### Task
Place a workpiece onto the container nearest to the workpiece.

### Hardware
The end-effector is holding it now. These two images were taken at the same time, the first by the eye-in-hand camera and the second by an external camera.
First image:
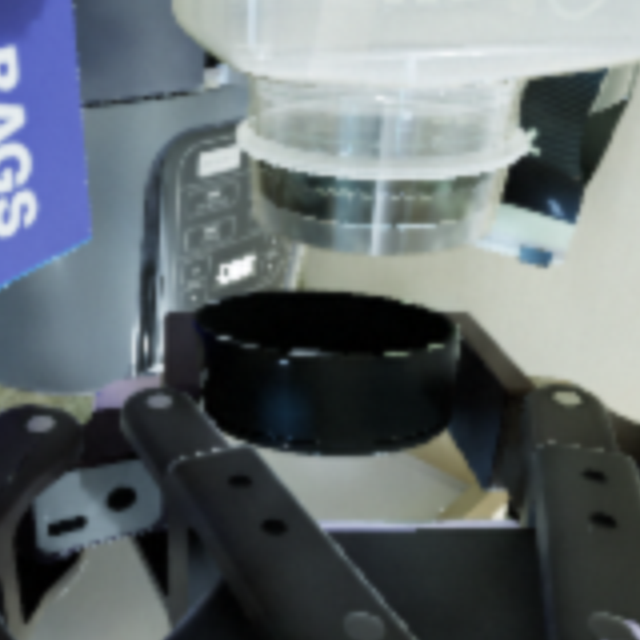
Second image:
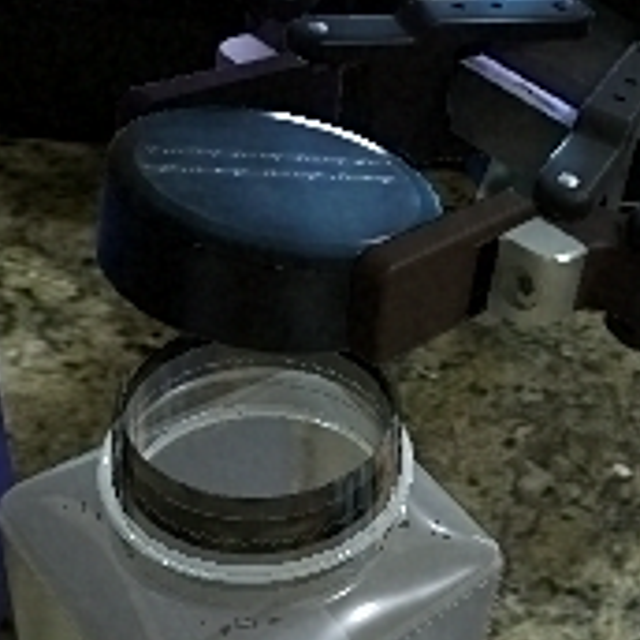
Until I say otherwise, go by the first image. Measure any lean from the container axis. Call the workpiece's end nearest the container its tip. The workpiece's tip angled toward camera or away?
away
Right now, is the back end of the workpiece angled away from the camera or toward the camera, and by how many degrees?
Toward the camera, 12 degrees
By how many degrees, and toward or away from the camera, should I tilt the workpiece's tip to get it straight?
12 degrees, toward the camera.
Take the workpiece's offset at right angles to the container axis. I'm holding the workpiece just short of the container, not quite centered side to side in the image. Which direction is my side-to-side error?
Leftward.
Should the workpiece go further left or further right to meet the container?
right
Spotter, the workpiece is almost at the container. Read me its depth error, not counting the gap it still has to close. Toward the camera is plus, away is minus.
+11.2 mm
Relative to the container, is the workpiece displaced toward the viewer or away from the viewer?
Toward the viewer
